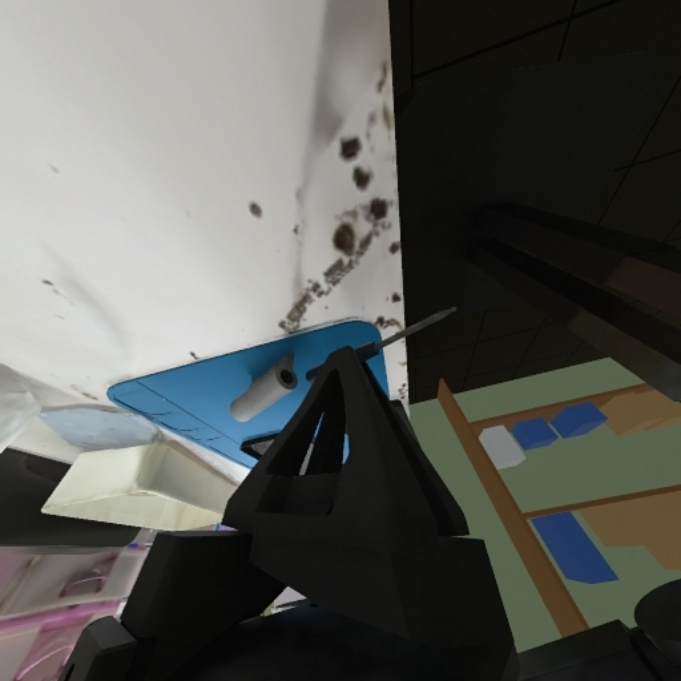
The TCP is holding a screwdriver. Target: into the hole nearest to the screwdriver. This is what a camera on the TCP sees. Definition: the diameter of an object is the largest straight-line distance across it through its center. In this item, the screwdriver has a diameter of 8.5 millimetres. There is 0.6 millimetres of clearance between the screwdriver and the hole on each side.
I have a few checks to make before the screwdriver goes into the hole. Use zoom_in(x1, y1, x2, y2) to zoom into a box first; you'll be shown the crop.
zoom_in(220, 300, 360, 440)
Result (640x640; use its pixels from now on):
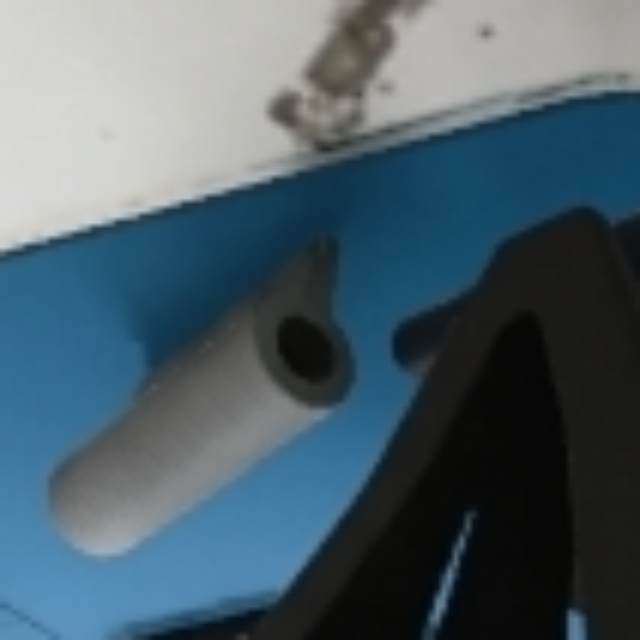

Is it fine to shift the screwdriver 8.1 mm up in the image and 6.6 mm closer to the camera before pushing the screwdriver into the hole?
Not yet. Swing the screwdriver's tail end 8 deg up in the image and 5 deg farther from the camera, pivoting on its leading end. Then make that move, and slide it straight in.

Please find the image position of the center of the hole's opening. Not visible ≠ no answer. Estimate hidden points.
(306, 348)

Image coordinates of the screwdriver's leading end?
(409, 351)

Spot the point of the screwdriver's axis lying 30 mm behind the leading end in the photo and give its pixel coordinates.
(590, 270)

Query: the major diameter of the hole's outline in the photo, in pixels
75 px

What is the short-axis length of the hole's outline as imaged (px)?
50 px

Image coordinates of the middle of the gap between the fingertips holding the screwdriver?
(574, 247)

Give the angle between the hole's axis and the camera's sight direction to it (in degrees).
50 deg

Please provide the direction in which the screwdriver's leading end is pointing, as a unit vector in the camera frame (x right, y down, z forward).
[-0.79, 0.40, 0.46]

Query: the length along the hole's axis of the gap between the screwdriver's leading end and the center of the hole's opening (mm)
8.3 mm

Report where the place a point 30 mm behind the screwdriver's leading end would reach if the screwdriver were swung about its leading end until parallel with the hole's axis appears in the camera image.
(578, 234)
